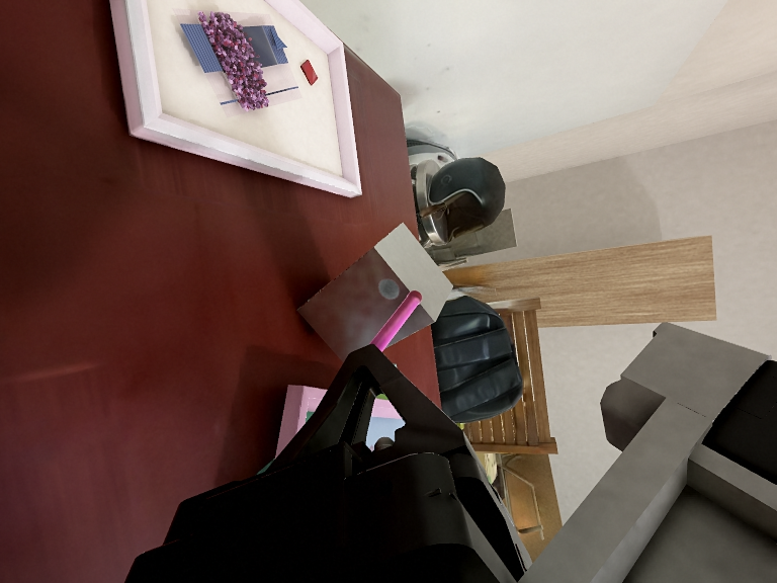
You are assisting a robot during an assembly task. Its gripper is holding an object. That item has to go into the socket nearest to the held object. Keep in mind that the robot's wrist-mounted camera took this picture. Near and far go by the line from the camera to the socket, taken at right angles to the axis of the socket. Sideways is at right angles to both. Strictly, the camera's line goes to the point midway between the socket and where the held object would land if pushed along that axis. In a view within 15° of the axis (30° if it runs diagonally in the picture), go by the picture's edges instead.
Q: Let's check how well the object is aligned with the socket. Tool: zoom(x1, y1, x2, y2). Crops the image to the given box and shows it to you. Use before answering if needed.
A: zoom(360, 210, 520, 370)
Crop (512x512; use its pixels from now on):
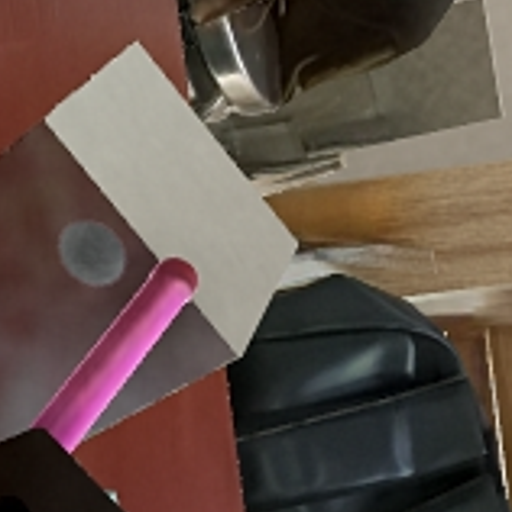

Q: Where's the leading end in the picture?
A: x=182, y=270

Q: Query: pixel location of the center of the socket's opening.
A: x=92, y=254

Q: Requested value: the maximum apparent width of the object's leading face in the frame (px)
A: 46

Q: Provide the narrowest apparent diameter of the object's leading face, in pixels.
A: 25

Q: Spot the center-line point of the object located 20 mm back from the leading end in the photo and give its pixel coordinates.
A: x=117, y=353

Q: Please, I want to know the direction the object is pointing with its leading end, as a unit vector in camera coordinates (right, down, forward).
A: [0.55, -0.65, 0.52]

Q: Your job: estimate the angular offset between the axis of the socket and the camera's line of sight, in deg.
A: 36

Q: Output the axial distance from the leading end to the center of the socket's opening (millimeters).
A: 13

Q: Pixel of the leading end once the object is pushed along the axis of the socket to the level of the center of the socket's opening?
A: x=204, y=237

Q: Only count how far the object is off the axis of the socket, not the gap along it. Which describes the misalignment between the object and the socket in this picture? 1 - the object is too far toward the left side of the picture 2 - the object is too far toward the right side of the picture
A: 2

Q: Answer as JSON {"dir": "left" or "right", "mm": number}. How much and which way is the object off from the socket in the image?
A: {"dir": "right", "mm": 14}

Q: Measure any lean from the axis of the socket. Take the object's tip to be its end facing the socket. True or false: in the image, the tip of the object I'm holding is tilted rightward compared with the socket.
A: True

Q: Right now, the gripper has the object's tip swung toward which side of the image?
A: Right

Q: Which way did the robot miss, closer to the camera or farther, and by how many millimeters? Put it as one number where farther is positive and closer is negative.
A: -18 mm

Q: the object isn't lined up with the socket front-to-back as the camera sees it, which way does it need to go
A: back, away from the camera

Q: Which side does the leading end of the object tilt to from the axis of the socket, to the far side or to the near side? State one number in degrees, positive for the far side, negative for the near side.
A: -22

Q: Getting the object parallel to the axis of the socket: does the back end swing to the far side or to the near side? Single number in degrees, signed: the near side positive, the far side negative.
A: 22
